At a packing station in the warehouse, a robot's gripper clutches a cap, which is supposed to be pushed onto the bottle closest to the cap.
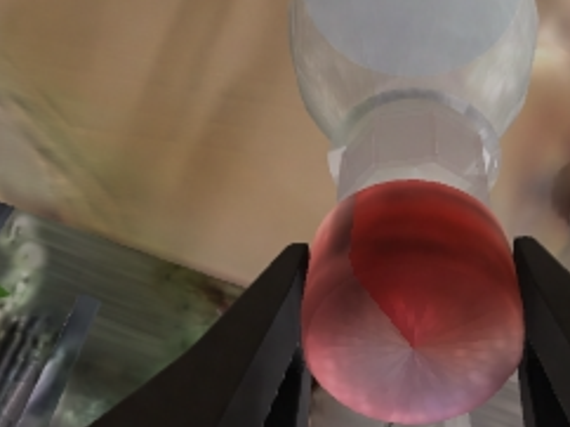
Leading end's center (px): x=411, y=265
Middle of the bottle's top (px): x=415, y=217
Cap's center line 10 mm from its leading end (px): x=413, y=311
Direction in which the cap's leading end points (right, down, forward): [-0.02, -0.42, 0.91]
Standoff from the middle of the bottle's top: 9.1 mm
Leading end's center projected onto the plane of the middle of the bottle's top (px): x=411, y=224
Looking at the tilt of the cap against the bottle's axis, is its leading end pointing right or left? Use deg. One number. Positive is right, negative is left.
-0.7
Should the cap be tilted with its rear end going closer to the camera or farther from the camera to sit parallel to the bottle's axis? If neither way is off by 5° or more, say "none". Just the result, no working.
Farther
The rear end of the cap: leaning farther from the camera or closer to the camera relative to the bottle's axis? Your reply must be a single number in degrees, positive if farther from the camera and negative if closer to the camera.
-7.4
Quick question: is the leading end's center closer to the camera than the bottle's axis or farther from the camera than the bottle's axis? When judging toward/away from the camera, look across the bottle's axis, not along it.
Farther
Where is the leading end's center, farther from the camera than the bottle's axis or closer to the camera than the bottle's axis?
Farther
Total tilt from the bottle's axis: 7.4°
